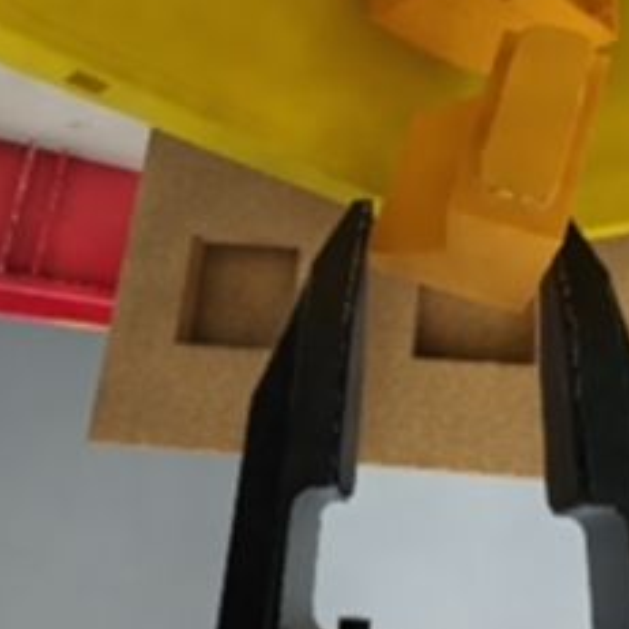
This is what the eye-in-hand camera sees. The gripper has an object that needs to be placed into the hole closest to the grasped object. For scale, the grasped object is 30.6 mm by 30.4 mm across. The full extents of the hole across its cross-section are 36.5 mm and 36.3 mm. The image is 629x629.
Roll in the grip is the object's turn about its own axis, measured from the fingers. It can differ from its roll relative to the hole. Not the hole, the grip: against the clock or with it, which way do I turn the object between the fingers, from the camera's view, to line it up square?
against
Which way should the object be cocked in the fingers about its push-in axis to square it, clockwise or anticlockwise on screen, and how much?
anticlockwise, 16°
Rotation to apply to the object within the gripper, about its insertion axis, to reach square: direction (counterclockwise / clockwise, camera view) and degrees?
counterclockwise, 16°
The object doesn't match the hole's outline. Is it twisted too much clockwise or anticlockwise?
clockwise
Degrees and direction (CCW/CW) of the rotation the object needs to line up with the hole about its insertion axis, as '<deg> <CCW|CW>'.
14 CCW
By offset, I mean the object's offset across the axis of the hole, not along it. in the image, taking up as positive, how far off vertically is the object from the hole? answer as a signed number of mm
+2.3 mm
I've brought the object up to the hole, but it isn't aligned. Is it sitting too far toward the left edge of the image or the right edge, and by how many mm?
The left edge, 3.0 mm
